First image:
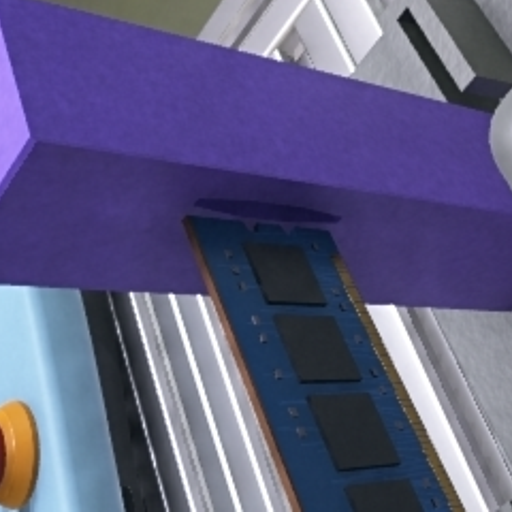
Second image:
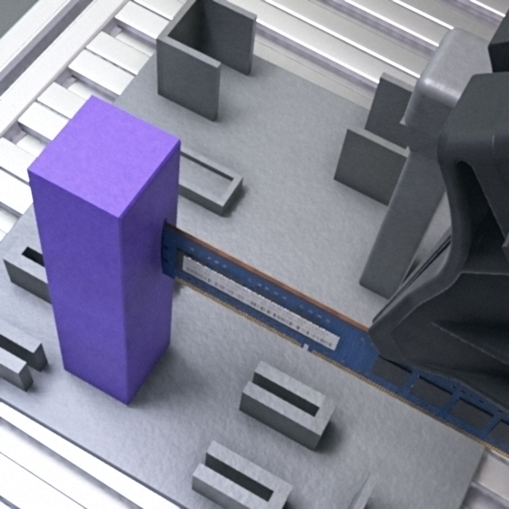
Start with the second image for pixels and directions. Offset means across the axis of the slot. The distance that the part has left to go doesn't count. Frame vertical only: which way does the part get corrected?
Toward the top
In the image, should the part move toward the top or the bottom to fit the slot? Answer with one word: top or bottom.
top
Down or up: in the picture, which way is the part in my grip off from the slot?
down
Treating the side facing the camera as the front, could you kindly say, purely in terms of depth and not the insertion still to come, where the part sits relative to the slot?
In front of it
